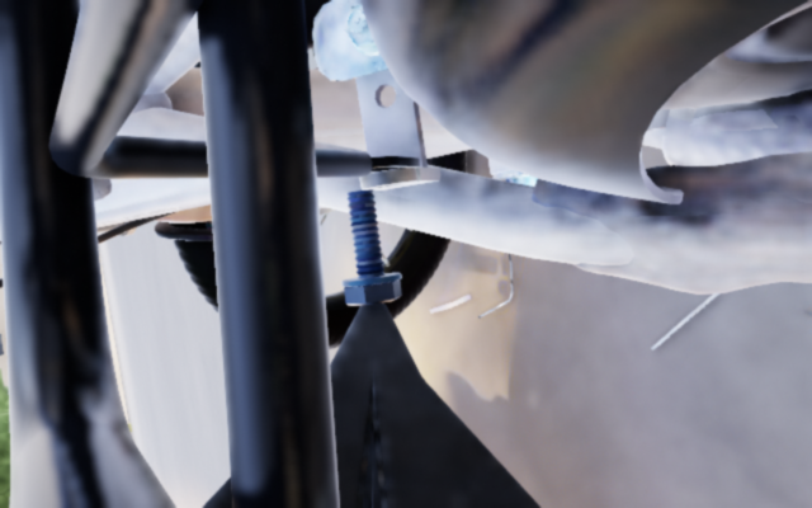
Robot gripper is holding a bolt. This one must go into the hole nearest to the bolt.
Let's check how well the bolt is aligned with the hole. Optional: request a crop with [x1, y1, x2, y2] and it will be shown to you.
[240, 150, 440, 350]
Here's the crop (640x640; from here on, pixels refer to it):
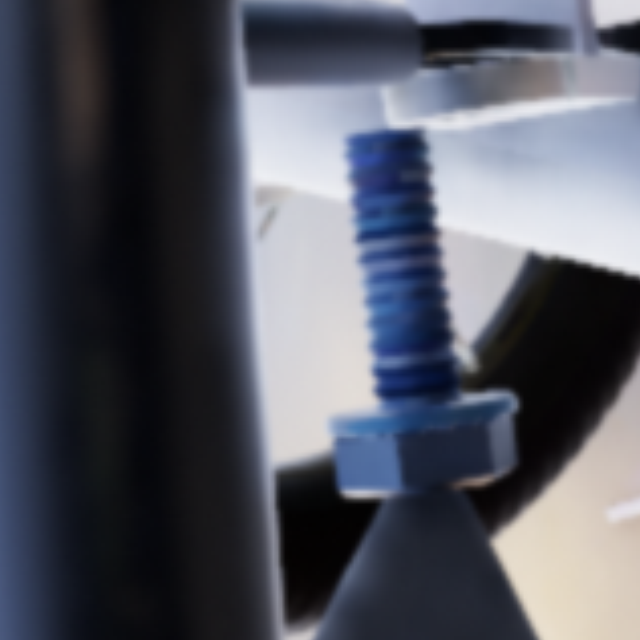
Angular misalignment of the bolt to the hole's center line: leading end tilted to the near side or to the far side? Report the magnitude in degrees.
0 deg
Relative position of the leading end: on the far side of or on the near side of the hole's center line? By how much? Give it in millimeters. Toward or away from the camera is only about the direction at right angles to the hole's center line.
Hard to tell from this view: somewhere between 20.0 mm to the near side and 3.0 mm to the near side. A closer look or another angle would help.
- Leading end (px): (383, 132)
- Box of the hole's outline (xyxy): [425, 105, 532, 121]
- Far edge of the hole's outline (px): (478, 117)
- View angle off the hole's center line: 86 deg
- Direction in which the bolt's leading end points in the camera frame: [-0.13, -0.99, -0.04]
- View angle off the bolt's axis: 87 deg
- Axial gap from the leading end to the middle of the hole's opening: 1.0 mm
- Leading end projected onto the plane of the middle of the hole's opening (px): (381, 116)
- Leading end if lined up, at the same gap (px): (481, 128)
